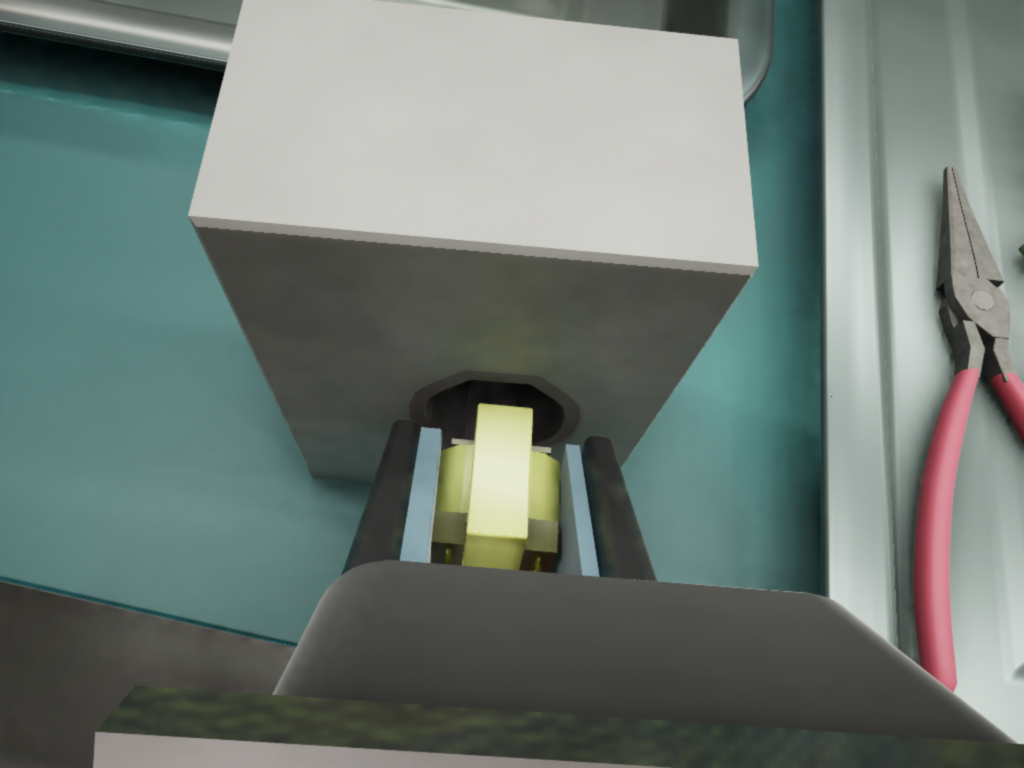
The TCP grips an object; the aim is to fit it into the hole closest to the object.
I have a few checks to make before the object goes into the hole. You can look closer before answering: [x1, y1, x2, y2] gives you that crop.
[350, 240, 720, 610]
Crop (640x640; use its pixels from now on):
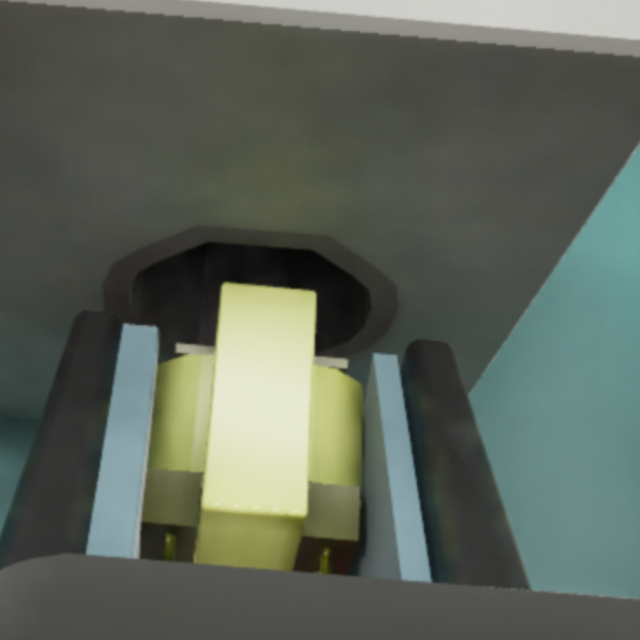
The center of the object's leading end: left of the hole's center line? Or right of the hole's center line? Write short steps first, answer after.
Leading end at [257, 359], hole at [249, 308]
Gap along the axis ≈ 6.1 mm
Pushed straight in, it lands at [260, 297]
Its miss has a component of 10.7 px right
Scale that way ≈ 10.73 px/mm
Offset = 10.7 / 10.73 = 1.0 mm
So: right
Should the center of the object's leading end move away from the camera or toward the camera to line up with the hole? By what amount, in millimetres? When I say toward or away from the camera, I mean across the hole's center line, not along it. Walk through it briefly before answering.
Leading end at [257, 359], hole at [249, 308]
Gap along the axis ≈ 6.1 mm
Pushed straight in, it lands at [260, 297]
Its miss has a component of 10.9 px toward the camera
Scale that way ≈ 4.0 px/mm
Offset = 10.9 / 4.0 = 2.7 mm
So: away, 2.7 mm
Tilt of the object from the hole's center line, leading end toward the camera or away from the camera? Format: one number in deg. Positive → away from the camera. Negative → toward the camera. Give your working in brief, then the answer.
If it were straight, the object would be seen about 70° from end-on
It's seen about 60° from end-on
Its rear end leans 70 - 60 = 10° toward the camera, so its leading end points away from the camera
So: 10
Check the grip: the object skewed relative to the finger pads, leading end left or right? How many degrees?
right, 1°
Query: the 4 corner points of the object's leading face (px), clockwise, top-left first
[221, 279], [317, 288], [287, 428], [206, 420]
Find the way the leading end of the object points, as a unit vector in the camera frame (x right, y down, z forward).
[0.05, -0.82, 0.57]
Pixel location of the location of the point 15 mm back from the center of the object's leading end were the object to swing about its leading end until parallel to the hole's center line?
[247, 524]
